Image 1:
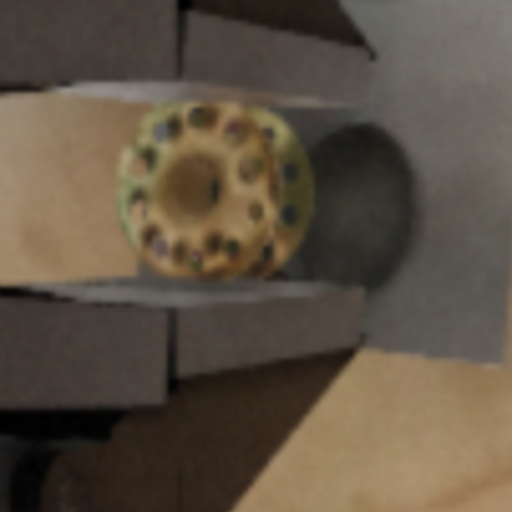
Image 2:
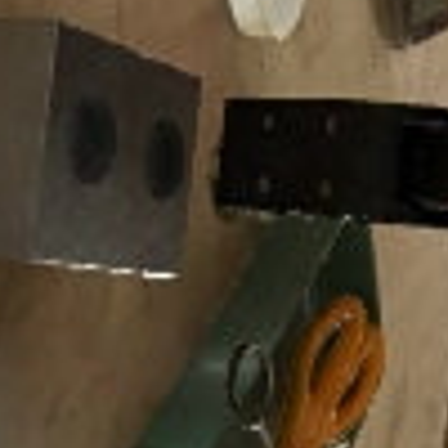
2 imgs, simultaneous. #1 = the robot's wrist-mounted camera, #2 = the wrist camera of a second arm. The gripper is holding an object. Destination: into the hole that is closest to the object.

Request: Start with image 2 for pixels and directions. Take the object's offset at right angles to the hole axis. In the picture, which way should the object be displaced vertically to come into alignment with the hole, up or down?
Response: Up

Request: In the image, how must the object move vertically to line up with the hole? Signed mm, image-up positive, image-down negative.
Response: +5 mm

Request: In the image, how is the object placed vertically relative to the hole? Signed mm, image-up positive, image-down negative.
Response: -5 mm

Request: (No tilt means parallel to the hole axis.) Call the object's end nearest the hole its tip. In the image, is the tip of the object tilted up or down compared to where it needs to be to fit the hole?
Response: down
